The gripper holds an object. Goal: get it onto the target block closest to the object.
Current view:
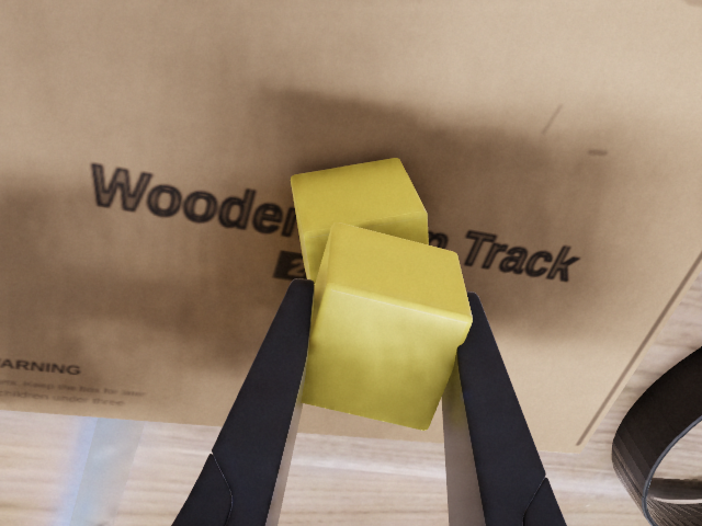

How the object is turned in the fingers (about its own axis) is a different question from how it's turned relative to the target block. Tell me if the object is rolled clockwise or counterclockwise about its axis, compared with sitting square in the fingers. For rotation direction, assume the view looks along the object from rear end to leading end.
clockwise
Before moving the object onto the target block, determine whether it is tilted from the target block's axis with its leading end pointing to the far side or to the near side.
far side
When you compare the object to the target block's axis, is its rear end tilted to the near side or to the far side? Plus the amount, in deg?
11 degrees to the near side
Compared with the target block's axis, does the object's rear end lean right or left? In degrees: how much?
9 degrees left
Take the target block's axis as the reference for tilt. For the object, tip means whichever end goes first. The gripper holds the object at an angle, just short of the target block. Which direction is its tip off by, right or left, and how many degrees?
Right, 9 degrees
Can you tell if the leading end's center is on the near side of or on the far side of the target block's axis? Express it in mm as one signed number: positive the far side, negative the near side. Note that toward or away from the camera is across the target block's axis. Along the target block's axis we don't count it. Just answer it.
-0.4
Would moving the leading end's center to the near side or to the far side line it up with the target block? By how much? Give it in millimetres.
0.4 mm to the far side
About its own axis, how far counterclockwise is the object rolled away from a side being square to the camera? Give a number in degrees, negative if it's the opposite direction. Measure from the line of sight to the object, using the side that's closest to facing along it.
-18
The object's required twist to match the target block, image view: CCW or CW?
CCW
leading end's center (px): [378, 289]
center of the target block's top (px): [371, 274]
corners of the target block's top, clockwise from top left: [303, 234], [429, 211], [432, 309], [318, 331]
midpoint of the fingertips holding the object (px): [371, 293]
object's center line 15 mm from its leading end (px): [379, 330]
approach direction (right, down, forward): [-0.18, -0.57, 0.80]
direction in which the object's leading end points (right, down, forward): [0.02, -0.46, 0.89]
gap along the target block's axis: 6.3 mm
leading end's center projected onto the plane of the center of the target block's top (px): [372, 272]
